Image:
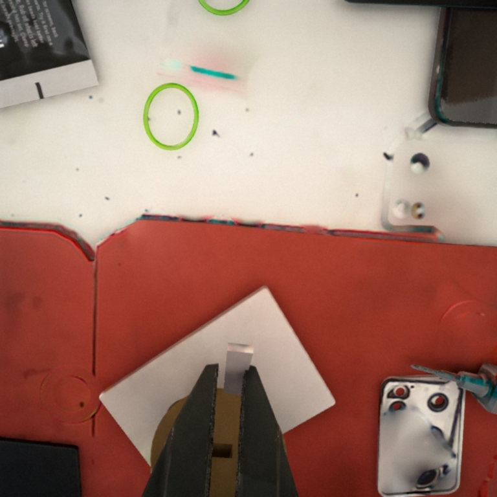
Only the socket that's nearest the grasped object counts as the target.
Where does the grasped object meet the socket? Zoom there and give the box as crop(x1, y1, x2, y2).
crop(90, 287, 300, 497)
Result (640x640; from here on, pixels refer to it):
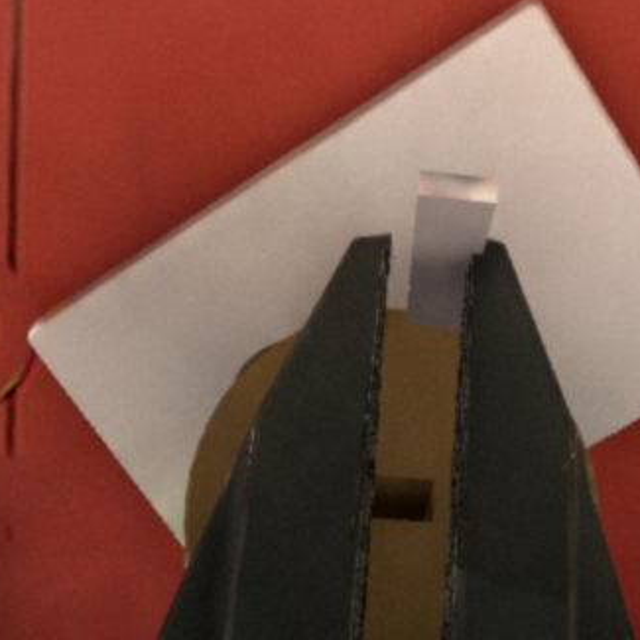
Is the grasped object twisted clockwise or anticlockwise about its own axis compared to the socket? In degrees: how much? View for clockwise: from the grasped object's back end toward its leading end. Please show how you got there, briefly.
Across its leading end, its midline runs from (411, 317) to (461, 322)
Matched to the socket, that would run from (411, 318) to (461, 321)
So it's rolled about 1° clockwise
=> 1° clockwise
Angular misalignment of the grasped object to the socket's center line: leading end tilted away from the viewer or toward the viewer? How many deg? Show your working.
If it were straight, the grasped object would be seen about 28° from end-on
It's seen about 18° from end-on
Its back end leans 28 - 18 = 10° toward the viewer, so its leading end points away from the viewer
=> 10° away
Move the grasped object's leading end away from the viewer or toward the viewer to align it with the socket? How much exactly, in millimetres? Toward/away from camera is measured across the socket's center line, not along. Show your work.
Leading end at (436, 320), socket at (396, 498)
Gap along the axis ≈ 32.4 mm
Pushed straight in, it lands at (403, 460)
Its miss has a component of 38.4 px away from the viewer
Scale that way ≈ 9.39 px/mm
Offset = 38.4 / 9.39 = 4.1 mm
=> 4.1 mm toward
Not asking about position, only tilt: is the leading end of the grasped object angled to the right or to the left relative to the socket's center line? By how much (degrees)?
0°
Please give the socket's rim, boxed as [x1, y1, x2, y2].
[356, 473, 435, 522]
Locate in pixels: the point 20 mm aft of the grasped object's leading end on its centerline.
(453, 240)
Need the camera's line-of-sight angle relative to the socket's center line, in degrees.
21
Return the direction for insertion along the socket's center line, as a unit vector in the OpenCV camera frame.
[-0.13, 0.70, 0.71]
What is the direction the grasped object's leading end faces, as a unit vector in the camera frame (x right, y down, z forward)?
[-0.09, 0.58, 0.81]
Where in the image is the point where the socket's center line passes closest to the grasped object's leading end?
(428, 361)
